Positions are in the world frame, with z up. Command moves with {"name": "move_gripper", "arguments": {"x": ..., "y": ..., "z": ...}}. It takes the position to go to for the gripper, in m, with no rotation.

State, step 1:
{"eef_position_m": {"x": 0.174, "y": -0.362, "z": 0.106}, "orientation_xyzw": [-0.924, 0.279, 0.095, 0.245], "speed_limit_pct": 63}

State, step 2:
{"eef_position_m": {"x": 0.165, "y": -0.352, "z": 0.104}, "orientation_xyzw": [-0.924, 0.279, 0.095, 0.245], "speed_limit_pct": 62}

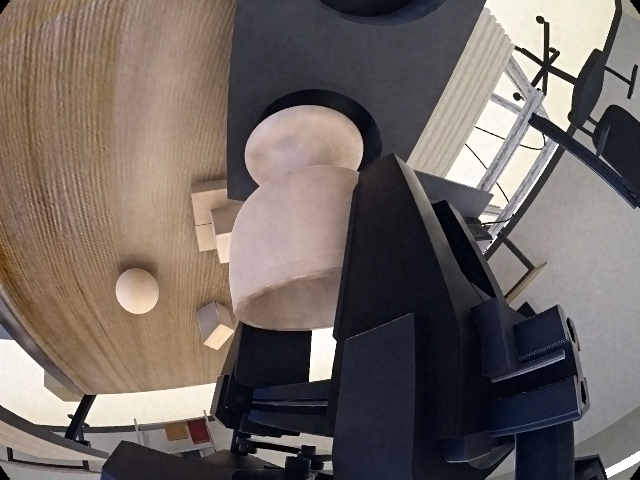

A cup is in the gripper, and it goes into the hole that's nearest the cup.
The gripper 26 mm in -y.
{"name": "move_gripper", "arguments": {"x": 0.165, "y": -0.378, "z": 0.104}}
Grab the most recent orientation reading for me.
[-0.924, 0.279, 0.095, 0.245]
